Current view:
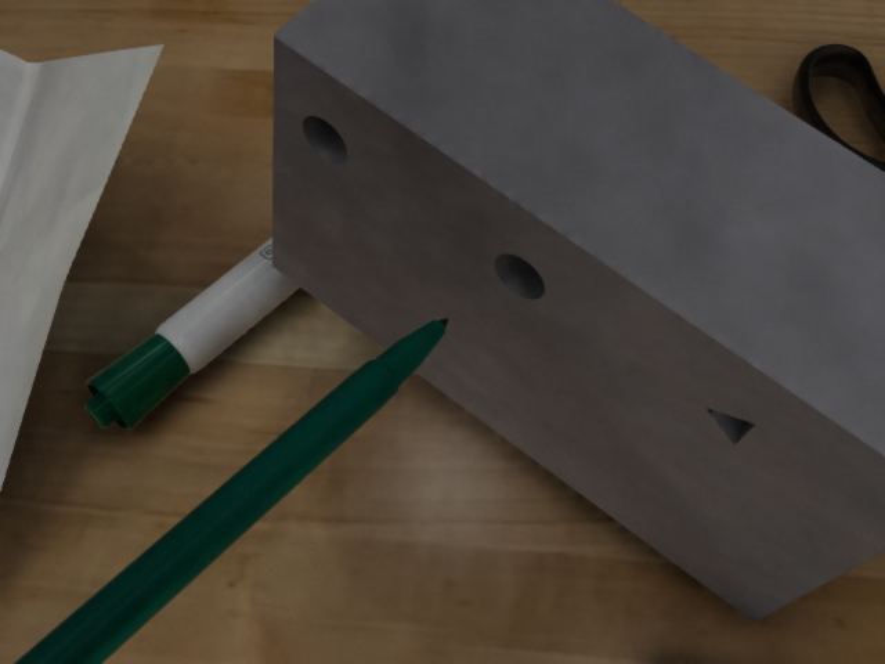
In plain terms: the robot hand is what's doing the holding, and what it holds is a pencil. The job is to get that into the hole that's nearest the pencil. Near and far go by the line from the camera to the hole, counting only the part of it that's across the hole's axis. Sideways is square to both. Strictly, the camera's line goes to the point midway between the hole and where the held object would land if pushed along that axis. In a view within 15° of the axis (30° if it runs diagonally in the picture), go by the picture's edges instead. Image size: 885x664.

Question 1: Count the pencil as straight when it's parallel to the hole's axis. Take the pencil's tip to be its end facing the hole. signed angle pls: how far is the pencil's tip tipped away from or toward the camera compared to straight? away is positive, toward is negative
+12°
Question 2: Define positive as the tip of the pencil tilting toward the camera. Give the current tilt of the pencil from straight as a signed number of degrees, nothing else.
-12
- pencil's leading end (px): (447,319)
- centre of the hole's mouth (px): (519,276)
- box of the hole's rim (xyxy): [494, 253, 544, 299]
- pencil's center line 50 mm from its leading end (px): (277,470)
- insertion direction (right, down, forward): [0.59, -0.67, 0.46]
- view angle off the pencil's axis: 50°
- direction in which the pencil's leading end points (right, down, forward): [0.58, -0.52, 0.63]
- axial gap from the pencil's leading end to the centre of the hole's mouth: 17.4 mm
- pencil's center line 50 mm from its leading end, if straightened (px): (282,506)
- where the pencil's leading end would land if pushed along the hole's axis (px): (496,263)
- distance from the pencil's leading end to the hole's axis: 5.6 mm
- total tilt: 13°
